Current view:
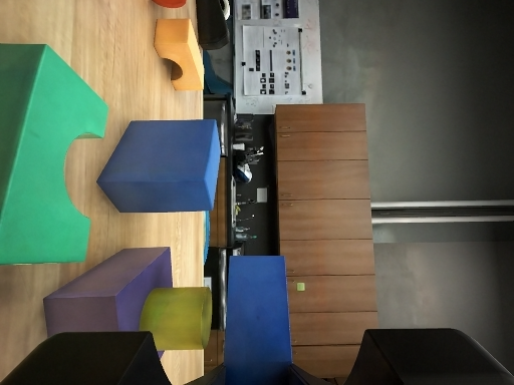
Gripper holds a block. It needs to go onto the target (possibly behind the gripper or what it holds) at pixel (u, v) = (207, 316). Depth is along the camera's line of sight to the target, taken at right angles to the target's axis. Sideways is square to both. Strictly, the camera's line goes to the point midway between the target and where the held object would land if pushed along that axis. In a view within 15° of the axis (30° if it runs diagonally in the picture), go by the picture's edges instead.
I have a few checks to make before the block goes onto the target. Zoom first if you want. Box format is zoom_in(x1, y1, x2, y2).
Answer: zoom_in(130, 155, 360, 385)
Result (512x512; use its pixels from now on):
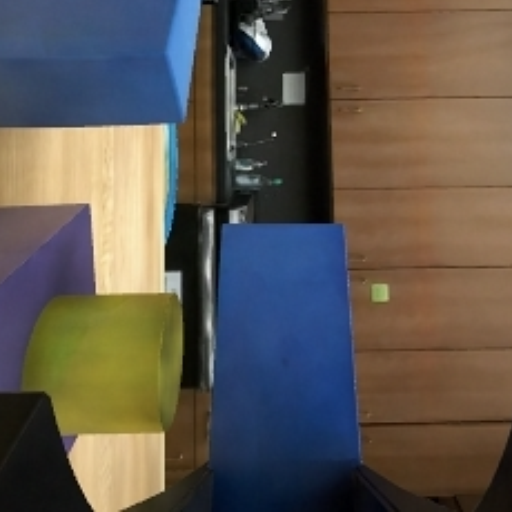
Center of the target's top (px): [172, 358]
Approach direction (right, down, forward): [-1.00, 0.02, 0.00]
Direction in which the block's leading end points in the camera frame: [-1.00, 0.00, -0.01]
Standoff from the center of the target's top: 16.0 mm
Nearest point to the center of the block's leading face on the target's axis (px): [224, 357]
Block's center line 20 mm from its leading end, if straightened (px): [288, 375]
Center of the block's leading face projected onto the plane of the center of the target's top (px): [174, 378]

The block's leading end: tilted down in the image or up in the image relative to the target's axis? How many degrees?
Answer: 1 degree up

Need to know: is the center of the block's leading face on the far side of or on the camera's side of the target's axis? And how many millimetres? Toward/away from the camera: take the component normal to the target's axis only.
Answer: Can't tell exactly from this view: probably between 2.0 mm to the far side and 18.0 mm to the far side. I'd look again from closer, or from another side.

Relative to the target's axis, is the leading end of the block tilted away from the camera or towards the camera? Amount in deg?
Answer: 1 degree towards

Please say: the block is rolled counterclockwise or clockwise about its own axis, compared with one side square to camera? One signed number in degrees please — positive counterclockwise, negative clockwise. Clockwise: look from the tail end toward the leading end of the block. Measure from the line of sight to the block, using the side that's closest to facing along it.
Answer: -3

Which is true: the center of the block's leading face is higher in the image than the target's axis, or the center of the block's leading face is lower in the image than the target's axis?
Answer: Lower

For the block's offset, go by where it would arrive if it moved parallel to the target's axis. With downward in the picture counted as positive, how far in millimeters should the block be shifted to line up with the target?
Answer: -5.4 mm
